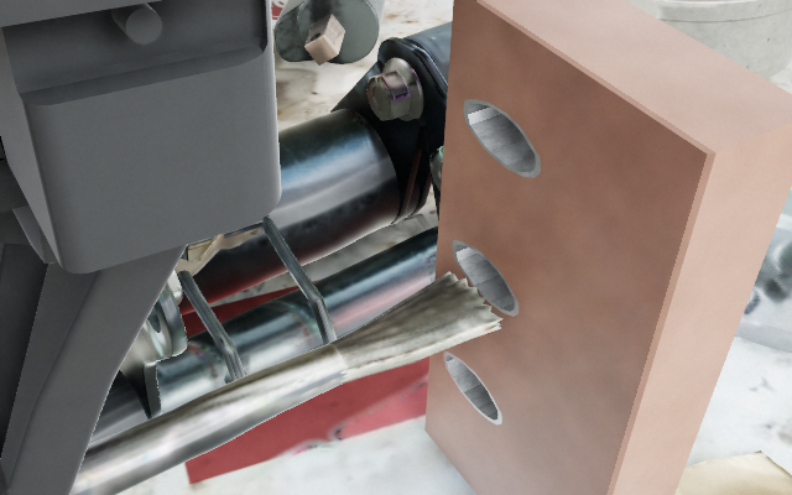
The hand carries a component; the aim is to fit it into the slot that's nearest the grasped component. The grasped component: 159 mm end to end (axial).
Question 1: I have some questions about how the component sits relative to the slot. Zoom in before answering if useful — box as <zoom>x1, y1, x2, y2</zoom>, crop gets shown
<zoom>150, 55, 590, 495</zoom>
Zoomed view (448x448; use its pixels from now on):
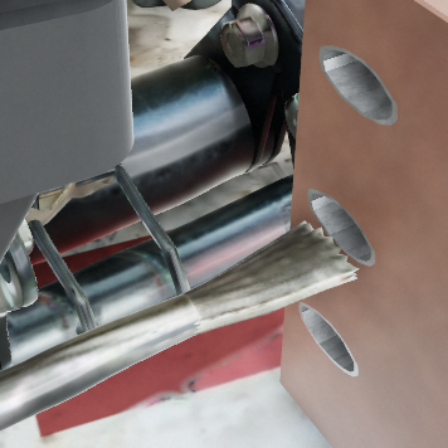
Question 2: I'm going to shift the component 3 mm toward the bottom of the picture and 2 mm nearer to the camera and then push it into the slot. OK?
No. That move goes the wrong way. Shift the component 3 mm toward the top of the picture and 2 mm nearer to the camera. Then push it straight in.
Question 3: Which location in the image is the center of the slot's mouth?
(340, 225)
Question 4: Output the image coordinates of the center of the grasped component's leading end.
(333, 248)
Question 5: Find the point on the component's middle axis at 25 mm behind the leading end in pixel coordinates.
(217, 299)
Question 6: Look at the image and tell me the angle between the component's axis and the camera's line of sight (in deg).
63
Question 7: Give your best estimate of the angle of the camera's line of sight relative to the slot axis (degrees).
61
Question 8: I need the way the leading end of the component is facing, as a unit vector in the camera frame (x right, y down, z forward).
[0.85, -0.33, 0.41]
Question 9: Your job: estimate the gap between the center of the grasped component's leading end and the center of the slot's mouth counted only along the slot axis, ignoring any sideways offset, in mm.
2
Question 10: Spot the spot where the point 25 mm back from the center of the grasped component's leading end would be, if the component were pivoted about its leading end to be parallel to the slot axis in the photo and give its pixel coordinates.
(218, 299)
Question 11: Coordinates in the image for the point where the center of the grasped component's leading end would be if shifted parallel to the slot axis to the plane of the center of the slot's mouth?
(341, 244)
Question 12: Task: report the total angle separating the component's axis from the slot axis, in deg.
1
